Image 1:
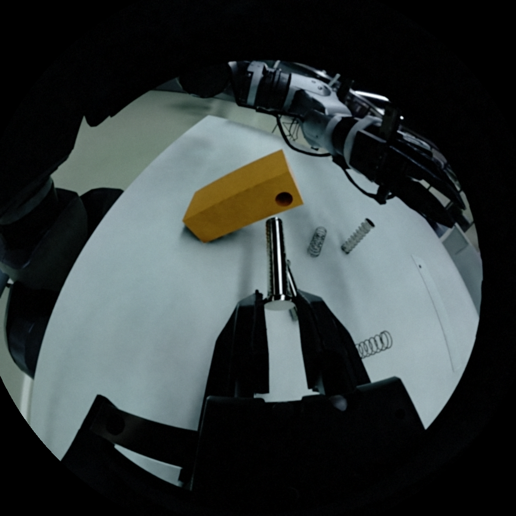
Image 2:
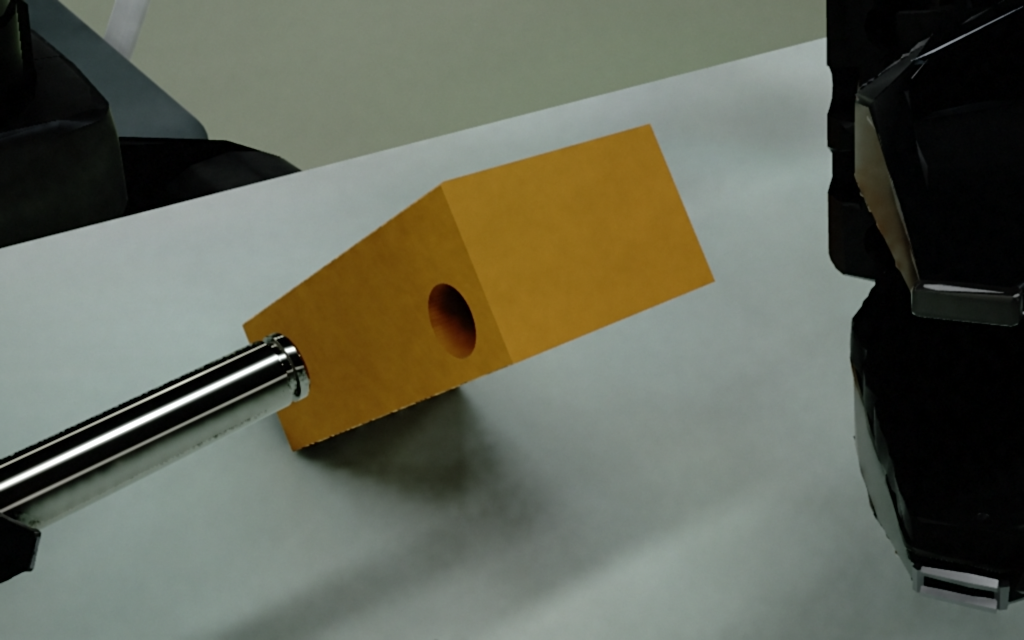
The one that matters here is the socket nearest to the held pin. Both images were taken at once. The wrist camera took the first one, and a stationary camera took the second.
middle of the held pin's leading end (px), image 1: (274, 222)
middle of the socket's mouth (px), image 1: (284, 199)
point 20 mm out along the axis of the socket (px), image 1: (286, 215)
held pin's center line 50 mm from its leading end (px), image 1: (278, 291)
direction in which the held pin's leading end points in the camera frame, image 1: [0.00, -0.83, 0.55]
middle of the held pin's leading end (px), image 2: (292, 363)
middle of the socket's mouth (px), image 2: (451, 321)
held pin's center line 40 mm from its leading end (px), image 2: (64, 473)
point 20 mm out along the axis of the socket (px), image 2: (355, 356)
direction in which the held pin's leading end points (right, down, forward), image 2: [0.75, -0.39, 0.53]
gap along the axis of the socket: 27 mm
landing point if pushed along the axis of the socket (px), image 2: (421, 317)
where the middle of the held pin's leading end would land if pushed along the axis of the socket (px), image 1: (272, 200)

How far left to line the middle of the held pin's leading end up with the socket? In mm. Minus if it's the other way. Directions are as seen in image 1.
-9

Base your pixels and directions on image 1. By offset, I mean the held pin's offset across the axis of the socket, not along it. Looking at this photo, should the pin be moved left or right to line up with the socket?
It should be moved right.

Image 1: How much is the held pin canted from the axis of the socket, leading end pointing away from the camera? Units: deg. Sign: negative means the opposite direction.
-6

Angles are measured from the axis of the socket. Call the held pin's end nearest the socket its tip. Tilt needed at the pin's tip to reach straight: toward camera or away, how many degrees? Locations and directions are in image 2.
Away, 2°

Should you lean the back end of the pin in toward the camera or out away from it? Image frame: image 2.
toward

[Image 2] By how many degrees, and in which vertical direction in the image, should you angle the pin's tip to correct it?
6° down

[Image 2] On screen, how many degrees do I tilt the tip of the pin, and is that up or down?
6°, down

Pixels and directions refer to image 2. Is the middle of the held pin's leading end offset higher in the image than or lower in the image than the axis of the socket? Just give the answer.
higher
